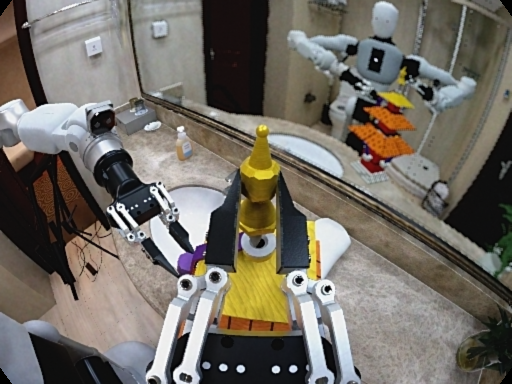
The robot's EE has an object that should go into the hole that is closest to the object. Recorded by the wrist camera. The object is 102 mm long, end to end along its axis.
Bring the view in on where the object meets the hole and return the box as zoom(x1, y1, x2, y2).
zoom(210, 190, 310, 290)
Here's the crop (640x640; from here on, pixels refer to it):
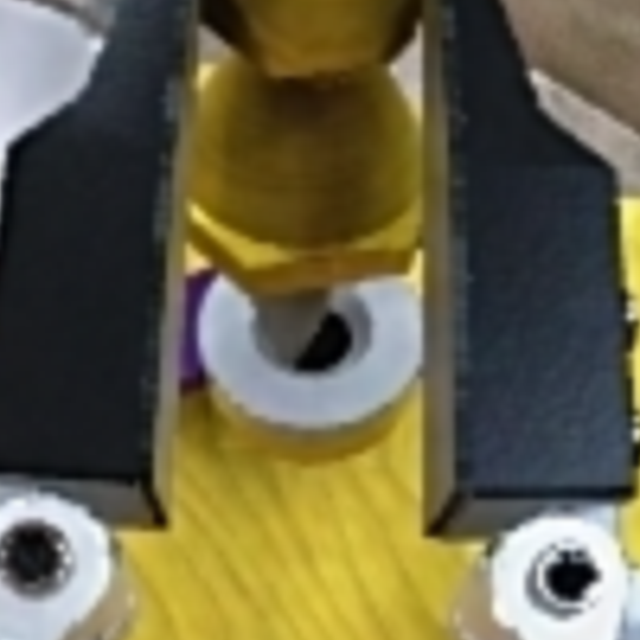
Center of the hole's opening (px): (312, 327)
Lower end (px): (286, 353)
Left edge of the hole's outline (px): (255, 324)
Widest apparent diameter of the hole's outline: 112 px
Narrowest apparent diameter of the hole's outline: 94 px
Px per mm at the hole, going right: 7.7
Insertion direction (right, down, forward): [-0.02, 0.71, 0.70]
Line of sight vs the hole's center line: 32°
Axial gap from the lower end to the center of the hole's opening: 0.7 mm
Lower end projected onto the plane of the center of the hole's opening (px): (286, 356)
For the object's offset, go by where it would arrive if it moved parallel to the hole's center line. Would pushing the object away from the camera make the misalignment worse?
No
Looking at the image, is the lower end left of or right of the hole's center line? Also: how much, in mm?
3.1 mm left
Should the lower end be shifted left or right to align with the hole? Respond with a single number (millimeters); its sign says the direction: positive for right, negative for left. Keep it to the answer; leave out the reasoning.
3.1
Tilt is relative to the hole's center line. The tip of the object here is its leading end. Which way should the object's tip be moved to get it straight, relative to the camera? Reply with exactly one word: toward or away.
away
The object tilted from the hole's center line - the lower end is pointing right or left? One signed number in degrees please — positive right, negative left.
-1
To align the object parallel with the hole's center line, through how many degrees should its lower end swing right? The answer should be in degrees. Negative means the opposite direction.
1
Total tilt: 4°
